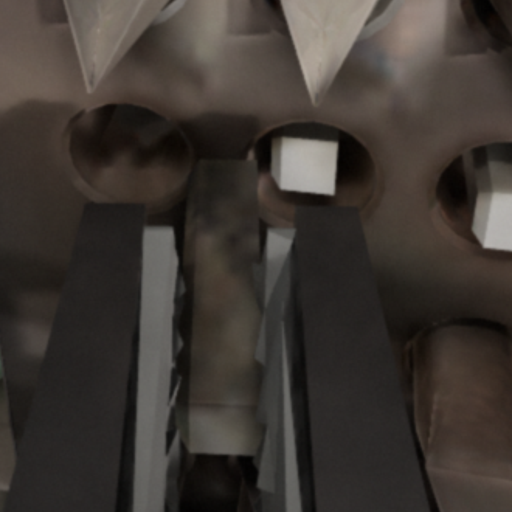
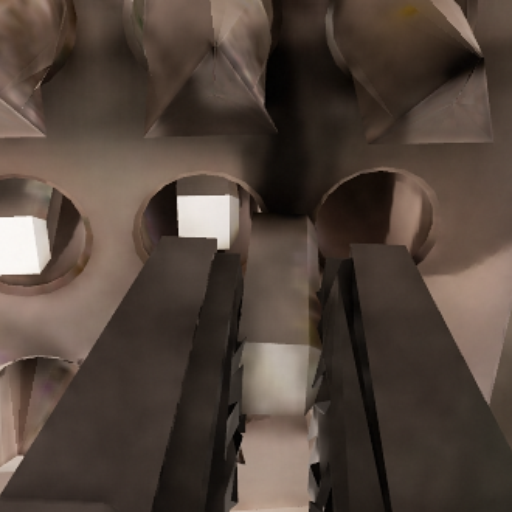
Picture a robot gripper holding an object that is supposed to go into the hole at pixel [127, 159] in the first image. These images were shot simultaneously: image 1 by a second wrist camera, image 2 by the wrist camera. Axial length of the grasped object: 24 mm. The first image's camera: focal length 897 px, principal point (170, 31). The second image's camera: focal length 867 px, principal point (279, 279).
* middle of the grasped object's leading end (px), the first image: (222, 184)
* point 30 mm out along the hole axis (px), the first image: (13, 435)
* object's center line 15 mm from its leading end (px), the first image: (220, 324)
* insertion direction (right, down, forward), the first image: [0.21, -0.47, 0.86]
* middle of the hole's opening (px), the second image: (375, 228)
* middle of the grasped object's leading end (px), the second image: (283, 242)
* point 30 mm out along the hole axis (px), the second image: (468, 440)
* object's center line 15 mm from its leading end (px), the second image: (280, 320)
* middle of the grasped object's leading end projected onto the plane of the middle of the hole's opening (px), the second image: (281, 231)
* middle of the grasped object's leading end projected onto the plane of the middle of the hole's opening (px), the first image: (226, 169)

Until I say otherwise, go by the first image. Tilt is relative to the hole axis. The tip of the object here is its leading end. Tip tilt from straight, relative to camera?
3.4° toward the camera.

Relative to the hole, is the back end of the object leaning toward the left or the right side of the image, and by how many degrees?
Toward the right side, 9.8 degrees

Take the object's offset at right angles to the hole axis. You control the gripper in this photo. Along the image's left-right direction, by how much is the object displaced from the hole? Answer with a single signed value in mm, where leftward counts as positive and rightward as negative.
-9.0 mm

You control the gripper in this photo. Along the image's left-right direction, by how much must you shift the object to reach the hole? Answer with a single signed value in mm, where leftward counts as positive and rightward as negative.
+9.0 mm

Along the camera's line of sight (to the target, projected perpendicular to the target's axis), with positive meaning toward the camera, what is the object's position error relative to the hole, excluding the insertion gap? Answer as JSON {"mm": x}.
{"mm": 2.7}

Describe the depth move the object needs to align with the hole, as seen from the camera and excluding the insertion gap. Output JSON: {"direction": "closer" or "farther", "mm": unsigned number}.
{"direction": "farther", "mm": 2.7}
